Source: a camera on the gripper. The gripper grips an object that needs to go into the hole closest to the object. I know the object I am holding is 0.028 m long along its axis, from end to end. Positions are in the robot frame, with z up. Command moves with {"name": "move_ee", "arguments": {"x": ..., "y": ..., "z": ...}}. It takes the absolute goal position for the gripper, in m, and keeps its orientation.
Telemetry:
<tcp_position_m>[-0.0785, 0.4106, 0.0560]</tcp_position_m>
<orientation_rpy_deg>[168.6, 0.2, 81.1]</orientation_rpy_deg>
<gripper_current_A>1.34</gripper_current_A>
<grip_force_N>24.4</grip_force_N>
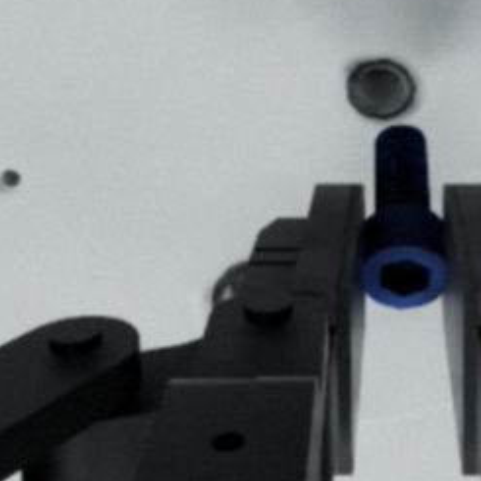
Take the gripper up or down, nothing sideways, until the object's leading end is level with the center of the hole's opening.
{"name": "move_ee", "arguments": {"x": -0.0785, "y": 0.4106, "z": 0.0411}}
